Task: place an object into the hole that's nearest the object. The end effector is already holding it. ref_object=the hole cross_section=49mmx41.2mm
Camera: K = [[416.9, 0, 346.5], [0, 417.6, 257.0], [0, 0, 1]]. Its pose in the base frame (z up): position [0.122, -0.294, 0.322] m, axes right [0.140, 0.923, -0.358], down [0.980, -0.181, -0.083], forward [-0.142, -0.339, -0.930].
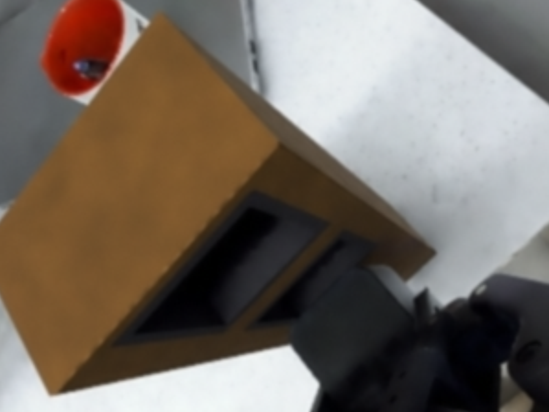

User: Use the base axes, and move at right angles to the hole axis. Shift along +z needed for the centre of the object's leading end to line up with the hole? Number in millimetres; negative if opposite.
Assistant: 8

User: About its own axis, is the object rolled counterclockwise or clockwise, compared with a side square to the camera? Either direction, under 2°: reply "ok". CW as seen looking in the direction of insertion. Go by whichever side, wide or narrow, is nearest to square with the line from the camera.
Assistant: Counterclockwise

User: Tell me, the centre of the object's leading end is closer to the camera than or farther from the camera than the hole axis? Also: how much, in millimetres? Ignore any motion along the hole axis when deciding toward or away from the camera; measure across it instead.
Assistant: Can't tell exactly from this view: somewhere between 0 mm and 12 mm farther. A closer look or another angle would help.

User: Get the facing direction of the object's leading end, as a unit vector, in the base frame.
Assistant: [-0.84, -0.53, 0.08]

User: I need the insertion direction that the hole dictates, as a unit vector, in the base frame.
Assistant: [-0.83, -0.55, 0.00]

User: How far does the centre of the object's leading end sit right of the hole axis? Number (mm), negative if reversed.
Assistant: 4

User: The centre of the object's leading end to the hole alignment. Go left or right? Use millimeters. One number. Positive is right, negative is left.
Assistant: -4

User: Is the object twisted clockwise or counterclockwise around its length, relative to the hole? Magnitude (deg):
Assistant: 1.8° counterclockwise

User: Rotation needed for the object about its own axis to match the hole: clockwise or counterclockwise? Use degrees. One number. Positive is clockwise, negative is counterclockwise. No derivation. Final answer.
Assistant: 1.8

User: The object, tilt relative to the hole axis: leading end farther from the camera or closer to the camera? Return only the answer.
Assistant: Closer

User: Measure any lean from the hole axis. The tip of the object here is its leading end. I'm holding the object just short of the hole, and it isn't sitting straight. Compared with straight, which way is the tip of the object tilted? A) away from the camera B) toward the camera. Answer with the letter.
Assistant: B
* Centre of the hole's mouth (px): [317, 283]
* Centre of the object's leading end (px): [335, 292]
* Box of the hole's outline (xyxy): [255, 238, 370, 322]
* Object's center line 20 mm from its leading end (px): [363, 326]
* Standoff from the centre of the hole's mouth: 6 mm
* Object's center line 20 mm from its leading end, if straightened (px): [363, 326]
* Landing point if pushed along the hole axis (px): [327, 282]
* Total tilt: 4.5°
